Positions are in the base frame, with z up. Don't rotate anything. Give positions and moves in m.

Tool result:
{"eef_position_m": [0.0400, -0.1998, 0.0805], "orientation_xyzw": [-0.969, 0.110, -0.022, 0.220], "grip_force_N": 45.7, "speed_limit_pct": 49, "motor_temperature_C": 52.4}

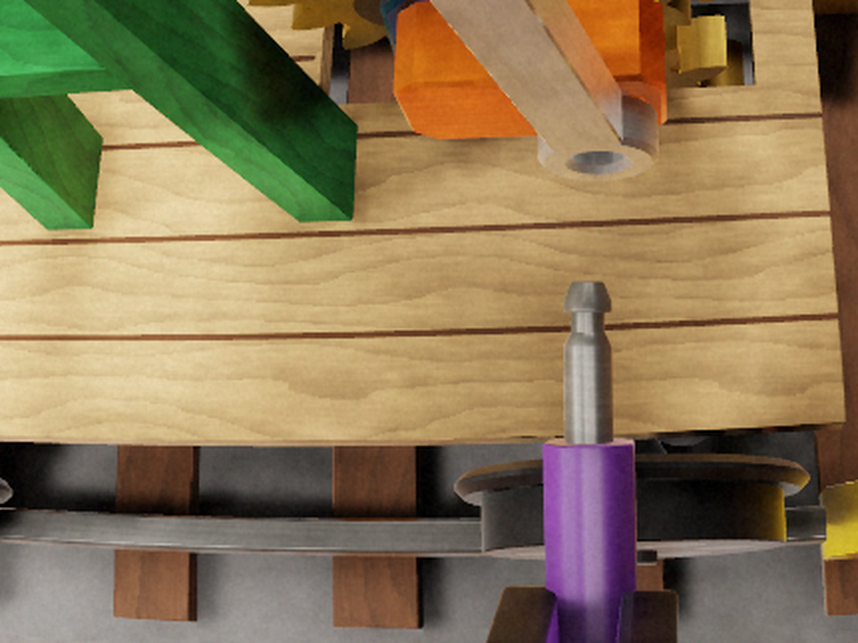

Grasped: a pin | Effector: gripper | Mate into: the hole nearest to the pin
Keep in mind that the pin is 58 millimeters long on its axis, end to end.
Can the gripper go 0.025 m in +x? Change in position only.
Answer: [0.0250, 0.0000, 0.0000]
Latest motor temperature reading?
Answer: 52.4 C
